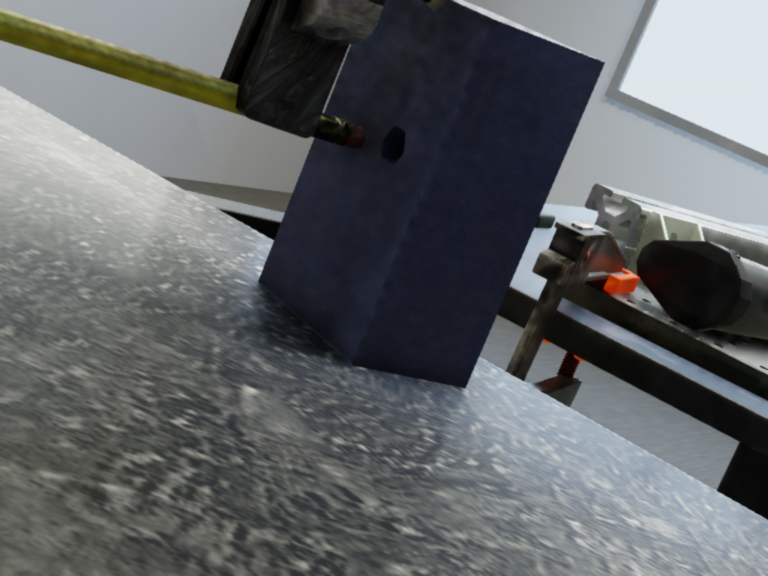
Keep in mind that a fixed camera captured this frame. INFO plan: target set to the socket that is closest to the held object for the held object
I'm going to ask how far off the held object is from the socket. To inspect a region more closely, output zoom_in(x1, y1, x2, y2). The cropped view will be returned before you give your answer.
zoom_in(310, 80, 420, 190)
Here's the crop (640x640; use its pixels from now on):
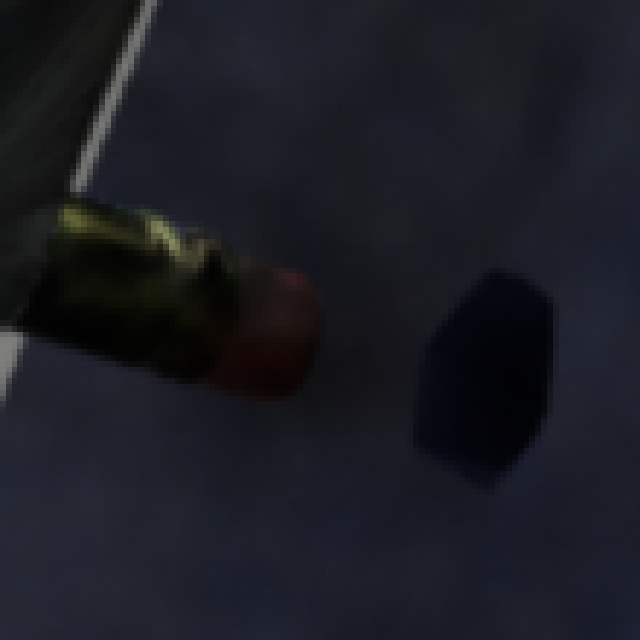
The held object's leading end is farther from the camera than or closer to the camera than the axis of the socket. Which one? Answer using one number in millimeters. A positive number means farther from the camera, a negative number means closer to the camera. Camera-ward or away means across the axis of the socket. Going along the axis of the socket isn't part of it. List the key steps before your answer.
Leading end at [289, 343], socket at [482, 387]
Gap along the axis ≈ 2.9 mm
Pushed straight in, it lands at [340, 359]
Its miss has a component of 144.1 px farther from the camera
Scale that way ≈ 12.61 px/mm
Offset = 144.1 / 12.61 = 11.4 mm
Answer: 11.4
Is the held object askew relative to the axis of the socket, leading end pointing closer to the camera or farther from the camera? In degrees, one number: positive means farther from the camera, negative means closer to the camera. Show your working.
If it were straight, the held object would be seen about 56° from end-on
It's seen about 57° from end-on
Its tail end leans 57 - 56 = 1° farther from the camera, so its leading end points closer to the camera
Answer: -1
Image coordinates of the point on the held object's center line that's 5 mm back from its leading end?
[201, 315]
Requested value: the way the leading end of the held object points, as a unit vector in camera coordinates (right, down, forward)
[0.79, 0.20, 0.58]
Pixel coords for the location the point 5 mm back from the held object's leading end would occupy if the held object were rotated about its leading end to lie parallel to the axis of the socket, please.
[201, 316]
